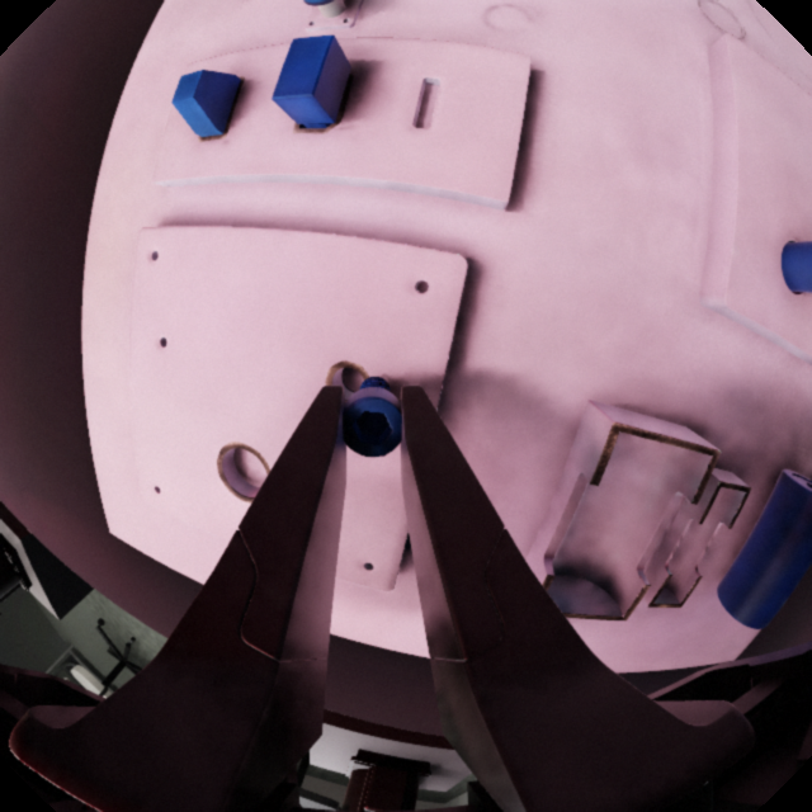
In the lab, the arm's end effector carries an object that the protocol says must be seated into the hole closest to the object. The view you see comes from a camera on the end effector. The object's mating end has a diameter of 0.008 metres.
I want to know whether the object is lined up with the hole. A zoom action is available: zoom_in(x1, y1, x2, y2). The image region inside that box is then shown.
zoom_in(320, 330, 470, 480)
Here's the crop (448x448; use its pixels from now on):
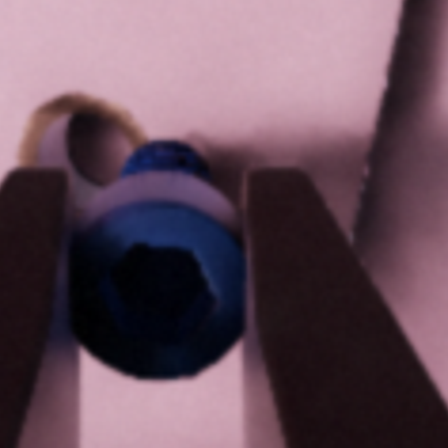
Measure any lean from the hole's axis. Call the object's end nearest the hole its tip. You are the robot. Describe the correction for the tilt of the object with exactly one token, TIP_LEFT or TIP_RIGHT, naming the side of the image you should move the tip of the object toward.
TIP_RIGHT
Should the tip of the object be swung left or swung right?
It should be swung right.
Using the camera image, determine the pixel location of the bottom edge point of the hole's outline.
[86, 213]
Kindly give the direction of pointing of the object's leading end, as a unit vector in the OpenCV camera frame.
[-0.06, -0.30, 0.95]
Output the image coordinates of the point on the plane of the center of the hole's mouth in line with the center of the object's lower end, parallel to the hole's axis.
[169, 178]
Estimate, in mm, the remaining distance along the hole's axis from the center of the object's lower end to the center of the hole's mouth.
1.4 mm
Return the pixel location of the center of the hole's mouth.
[84, 162]
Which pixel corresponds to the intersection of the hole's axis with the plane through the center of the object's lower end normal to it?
[80, 166]
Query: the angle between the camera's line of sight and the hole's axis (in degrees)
21.5°
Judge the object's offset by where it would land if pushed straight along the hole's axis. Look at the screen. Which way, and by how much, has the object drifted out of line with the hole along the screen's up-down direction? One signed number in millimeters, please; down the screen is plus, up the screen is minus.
+1.2 mm
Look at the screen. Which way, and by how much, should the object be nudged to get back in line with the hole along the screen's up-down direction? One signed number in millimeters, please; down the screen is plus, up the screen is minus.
-1.2 mm
